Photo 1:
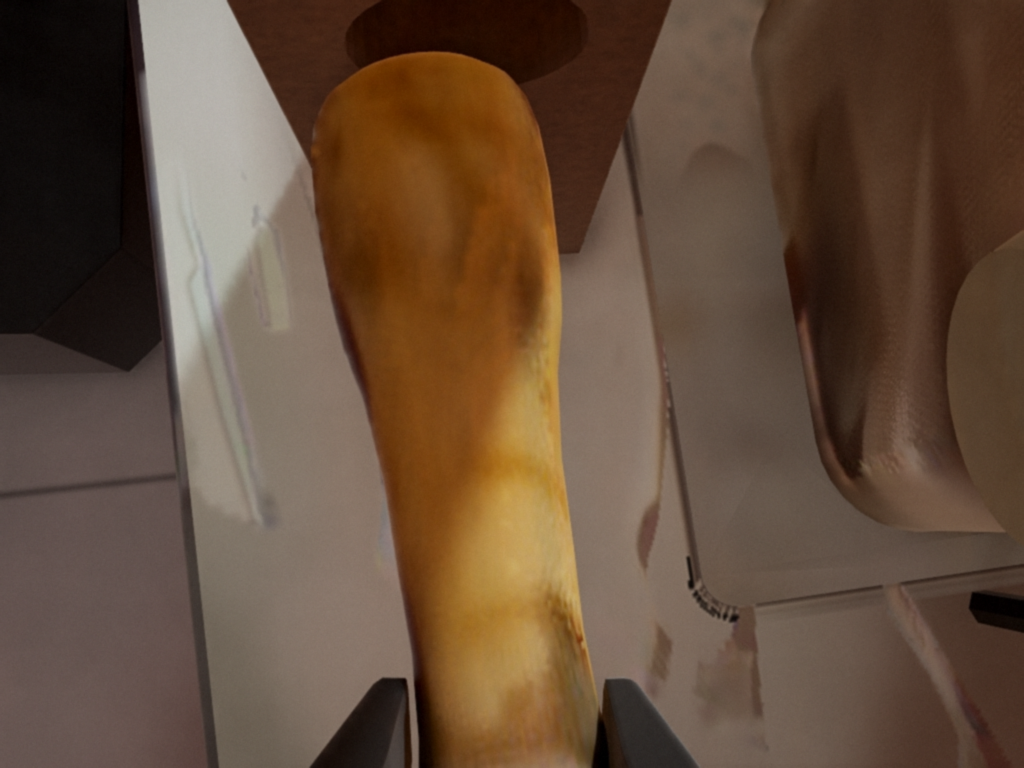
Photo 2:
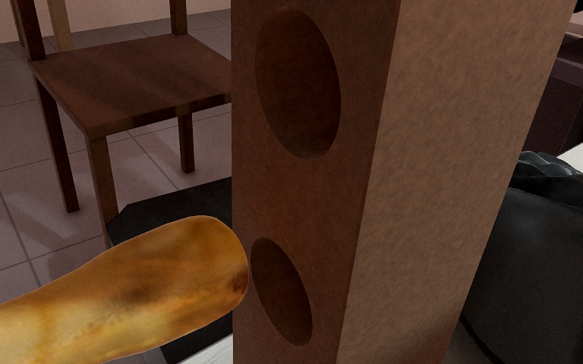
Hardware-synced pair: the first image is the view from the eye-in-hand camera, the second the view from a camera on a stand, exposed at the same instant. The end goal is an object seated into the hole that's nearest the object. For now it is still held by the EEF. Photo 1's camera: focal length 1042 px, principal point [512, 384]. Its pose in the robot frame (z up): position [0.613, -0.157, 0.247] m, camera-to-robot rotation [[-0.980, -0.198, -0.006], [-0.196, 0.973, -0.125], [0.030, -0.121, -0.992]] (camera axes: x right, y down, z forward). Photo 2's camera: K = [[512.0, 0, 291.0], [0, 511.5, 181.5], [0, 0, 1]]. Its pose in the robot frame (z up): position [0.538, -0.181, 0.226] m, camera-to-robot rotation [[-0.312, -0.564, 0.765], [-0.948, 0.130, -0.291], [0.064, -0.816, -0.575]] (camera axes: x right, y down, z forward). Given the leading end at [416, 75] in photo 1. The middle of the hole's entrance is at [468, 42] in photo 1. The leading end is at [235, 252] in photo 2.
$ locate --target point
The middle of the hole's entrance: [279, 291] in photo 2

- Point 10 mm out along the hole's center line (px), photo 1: [473, 119]
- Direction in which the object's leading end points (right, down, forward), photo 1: [-0.15, -0.98, 0.14]
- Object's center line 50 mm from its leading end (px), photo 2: [20, 345]
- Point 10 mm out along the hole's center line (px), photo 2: [246, 306]
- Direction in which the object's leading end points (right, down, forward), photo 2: [0.79, -0.29, 0.55]
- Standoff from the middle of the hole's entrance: 9.8 mm
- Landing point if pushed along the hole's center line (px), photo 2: [268, 240]
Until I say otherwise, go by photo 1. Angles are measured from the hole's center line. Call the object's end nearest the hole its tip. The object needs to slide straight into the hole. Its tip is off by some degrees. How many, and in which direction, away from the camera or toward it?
2 degrees, away from the camera.
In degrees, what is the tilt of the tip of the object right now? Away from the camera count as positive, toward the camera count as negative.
+2°
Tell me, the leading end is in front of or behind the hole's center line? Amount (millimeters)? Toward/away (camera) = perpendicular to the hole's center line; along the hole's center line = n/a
In front, 13.4 mm
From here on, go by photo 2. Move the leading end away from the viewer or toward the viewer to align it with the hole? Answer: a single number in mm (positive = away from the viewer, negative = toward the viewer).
6.3
